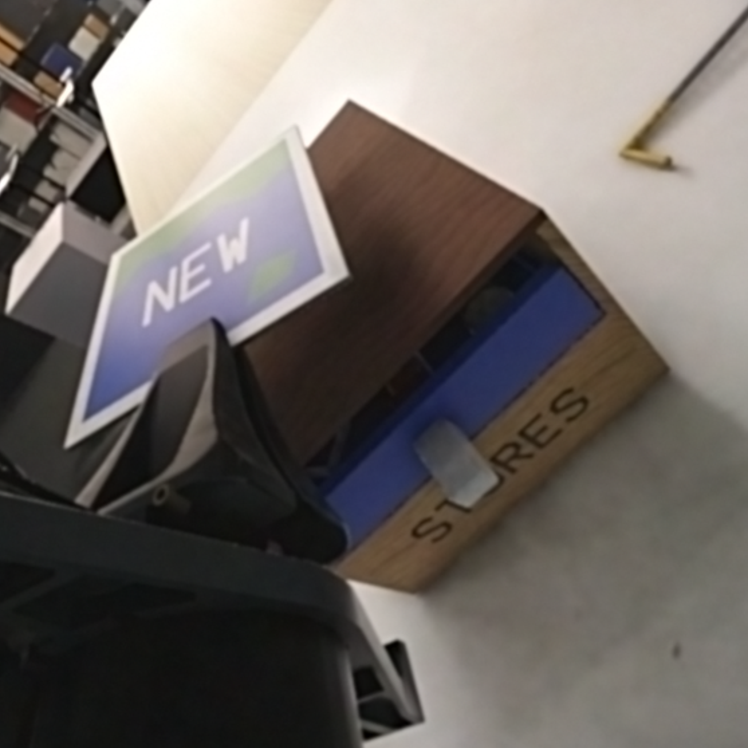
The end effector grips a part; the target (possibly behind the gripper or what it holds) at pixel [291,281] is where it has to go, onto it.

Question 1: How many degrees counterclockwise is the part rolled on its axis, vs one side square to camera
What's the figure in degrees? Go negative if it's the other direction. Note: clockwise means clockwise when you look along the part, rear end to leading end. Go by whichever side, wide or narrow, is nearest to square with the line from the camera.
-26
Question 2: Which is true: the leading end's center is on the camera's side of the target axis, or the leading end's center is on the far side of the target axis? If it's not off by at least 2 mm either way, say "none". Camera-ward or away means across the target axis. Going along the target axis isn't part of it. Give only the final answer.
camera's side
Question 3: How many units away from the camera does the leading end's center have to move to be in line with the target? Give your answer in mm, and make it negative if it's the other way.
+5.3
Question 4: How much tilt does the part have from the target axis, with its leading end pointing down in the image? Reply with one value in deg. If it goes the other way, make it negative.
+11
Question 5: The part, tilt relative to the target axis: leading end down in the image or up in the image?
down
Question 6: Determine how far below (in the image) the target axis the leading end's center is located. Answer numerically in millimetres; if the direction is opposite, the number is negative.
+15.2
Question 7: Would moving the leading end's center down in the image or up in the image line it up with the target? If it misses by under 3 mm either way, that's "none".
up
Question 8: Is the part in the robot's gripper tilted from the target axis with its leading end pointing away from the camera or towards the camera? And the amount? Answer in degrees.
away, 1°
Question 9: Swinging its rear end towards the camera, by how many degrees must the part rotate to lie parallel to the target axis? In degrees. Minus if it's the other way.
-1
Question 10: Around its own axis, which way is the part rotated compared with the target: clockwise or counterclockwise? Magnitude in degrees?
clockwise, 12°
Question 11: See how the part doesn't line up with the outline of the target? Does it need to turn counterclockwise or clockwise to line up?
counterclockwise
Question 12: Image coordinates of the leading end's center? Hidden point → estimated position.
[201, 266]
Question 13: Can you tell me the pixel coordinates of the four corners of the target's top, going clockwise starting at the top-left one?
[349, 96], [546, 208], [206, 550], [160, 319]
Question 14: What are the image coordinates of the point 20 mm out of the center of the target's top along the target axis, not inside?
[260, 260]
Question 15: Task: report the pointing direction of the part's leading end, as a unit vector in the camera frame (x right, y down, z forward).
[0.57, 0.62, 0.55]
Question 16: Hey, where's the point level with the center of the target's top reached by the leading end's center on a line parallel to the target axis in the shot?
[279, 313]
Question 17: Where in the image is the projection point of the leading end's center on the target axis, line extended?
[216, 232]
